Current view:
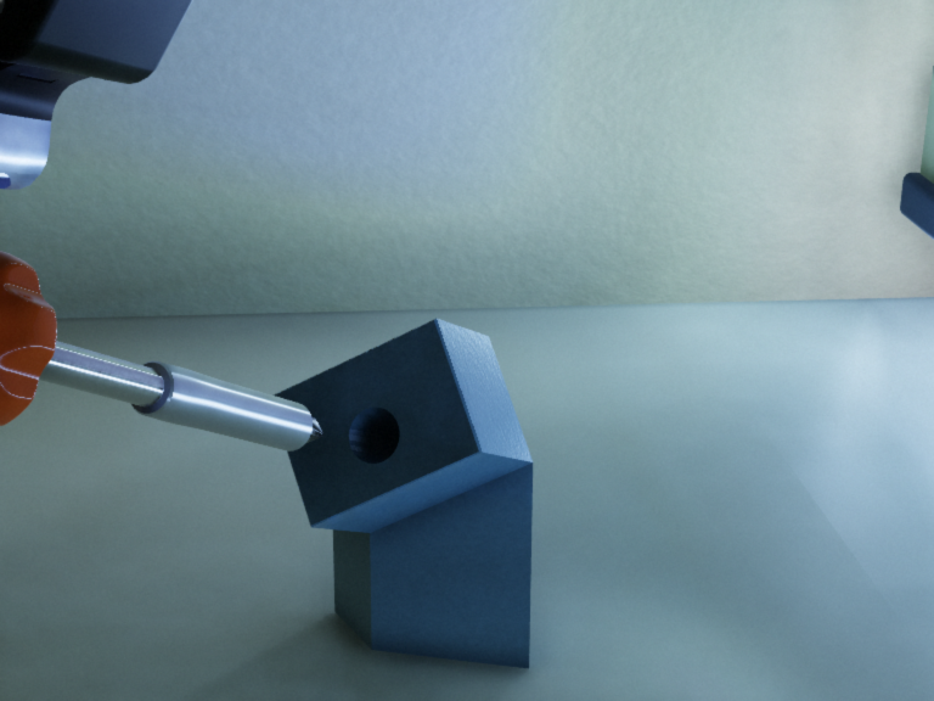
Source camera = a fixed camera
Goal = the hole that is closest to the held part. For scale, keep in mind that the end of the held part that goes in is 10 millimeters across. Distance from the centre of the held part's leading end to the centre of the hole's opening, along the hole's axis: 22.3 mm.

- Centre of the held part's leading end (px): (321, 434)
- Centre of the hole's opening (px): (374, 435)
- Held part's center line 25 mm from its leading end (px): (255, 416)
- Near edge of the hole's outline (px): (399, 440)
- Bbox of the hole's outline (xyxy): [348, 407, 399, 463]
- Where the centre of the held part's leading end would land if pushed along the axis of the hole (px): (369, 443)

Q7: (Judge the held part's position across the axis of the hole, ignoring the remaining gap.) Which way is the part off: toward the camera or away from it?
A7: Away from the camera, 0.6 mm.

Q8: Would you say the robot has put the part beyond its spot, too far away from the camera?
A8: Yes

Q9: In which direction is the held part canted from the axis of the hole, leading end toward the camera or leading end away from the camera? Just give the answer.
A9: Toward

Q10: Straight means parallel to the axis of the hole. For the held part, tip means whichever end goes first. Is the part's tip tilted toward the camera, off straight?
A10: Yes.

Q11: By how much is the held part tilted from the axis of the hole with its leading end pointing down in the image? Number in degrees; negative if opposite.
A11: +2.5

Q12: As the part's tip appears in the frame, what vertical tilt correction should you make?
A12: Tip tilted up
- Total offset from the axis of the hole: 2.1 mm
